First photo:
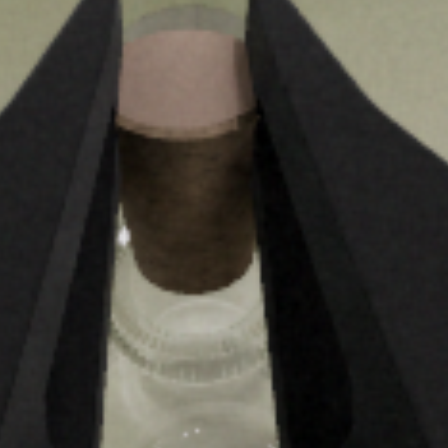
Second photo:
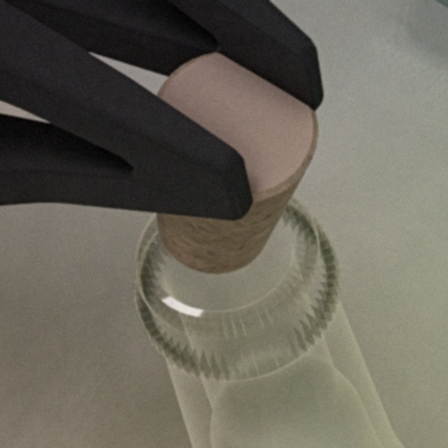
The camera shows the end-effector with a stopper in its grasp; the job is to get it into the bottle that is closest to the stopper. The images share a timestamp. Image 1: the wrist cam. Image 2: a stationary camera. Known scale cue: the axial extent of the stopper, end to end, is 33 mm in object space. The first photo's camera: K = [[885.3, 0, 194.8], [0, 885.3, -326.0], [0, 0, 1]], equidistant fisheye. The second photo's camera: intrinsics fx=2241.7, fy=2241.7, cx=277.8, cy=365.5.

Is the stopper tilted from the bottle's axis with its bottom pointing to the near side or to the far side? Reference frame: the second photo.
far side
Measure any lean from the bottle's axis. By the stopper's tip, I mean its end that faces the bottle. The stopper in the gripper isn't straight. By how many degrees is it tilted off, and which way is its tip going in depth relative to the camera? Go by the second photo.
15°, tip away from the camera
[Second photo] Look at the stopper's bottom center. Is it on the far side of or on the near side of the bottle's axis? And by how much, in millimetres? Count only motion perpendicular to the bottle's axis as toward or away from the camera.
far side, 0.3 mm
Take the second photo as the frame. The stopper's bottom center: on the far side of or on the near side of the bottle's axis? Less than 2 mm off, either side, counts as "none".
none
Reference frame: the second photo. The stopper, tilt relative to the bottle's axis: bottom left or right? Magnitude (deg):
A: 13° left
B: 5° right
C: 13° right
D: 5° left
A
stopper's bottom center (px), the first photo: (194, 256)
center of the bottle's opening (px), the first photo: (195, 267)
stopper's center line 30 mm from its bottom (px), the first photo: (185, 97)
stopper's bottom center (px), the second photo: (213, 224)
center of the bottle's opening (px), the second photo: (223, 247)
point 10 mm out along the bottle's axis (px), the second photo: (210, 209)
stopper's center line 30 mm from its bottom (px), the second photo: (232, 134)
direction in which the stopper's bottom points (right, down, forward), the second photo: [-0.12, 0.35, 0.93]
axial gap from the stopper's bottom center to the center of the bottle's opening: 5.9 mm
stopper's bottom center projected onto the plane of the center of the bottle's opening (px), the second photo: (221, 246)
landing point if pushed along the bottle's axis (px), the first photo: (195, 270)
